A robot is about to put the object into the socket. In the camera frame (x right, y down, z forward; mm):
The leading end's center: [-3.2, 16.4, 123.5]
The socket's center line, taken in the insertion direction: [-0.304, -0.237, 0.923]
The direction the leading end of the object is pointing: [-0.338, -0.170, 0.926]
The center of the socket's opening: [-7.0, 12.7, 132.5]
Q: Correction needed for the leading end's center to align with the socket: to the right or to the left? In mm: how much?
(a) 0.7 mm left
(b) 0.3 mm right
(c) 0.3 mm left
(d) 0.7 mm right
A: a
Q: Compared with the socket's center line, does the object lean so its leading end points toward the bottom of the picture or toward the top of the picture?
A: Down
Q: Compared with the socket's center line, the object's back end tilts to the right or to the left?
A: Right
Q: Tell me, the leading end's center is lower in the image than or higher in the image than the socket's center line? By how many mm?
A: Lower, 1.4 mm
